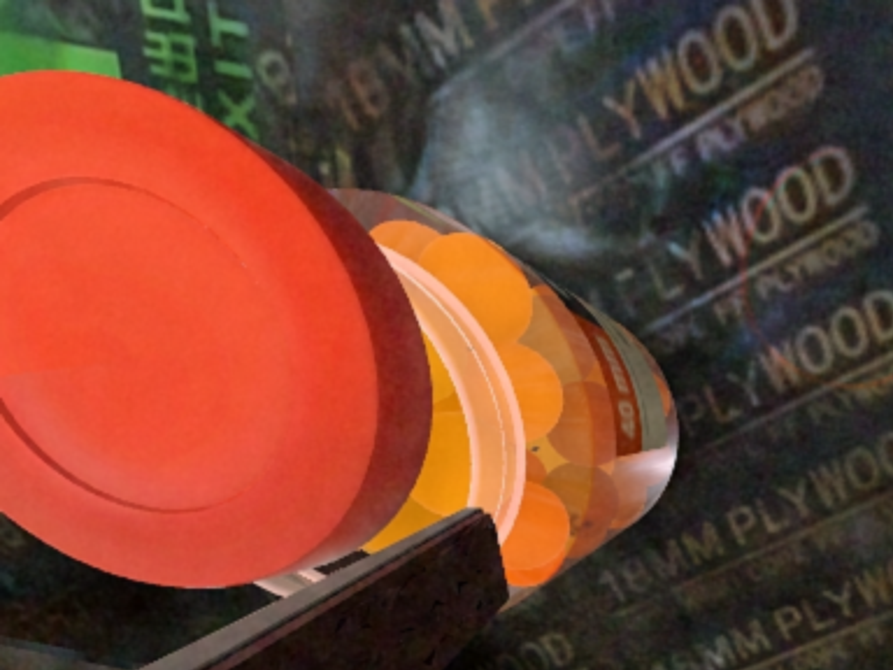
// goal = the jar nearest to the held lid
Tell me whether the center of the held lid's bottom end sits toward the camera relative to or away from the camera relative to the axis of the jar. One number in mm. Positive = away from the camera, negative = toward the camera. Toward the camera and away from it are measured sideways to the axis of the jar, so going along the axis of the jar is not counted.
13.5
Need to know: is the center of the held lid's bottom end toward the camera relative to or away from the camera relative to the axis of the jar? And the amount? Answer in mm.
Away, 13.5 mm
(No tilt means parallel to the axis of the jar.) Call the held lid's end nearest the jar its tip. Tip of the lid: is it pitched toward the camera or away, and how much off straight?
Away, 4°
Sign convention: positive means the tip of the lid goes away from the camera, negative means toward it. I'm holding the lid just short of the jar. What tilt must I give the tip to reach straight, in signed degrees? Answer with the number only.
-4
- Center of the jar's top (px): (299, 436)
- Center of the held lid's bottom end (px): (219, 371)
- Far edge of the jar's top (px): (124, 429)
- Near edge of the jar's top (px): (481, 444)
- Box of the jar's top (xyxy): [115, 219, 482, 611]
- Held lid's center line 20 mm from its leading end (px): (136, 358)
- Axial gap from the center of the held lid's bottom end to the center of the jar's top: 7.2 mm
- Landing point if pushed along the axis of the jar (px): (245, 373)
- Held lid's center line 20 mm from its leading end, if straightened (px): (131, 363)
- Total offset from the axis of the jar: 23.0 mm
